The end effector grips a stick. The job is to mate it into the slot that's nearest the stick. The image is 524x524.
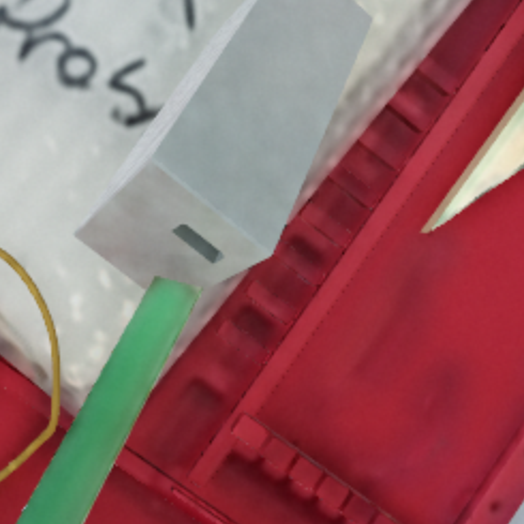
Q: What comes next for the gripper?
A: Roll the stick 24° clockwise, as seen from its back end. Shift the stick 6.0 mm toward the viewer. Then slide it straight in.

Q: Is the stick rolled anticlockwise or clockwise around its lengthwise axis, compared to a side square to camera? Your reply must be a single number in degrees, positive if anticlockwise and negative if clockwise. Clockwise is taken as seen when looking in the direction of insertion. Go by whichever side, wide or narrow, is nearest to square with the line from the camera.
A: +6
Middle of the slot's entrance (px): [198, 243]
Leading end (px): [182, 281]
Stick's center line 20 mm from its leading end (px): [116, 403]
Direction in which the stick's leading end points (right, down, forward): [0.44, -0.68, 0.58]
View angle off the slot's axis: 55°
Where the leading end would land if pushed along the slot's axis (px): [190, 266]
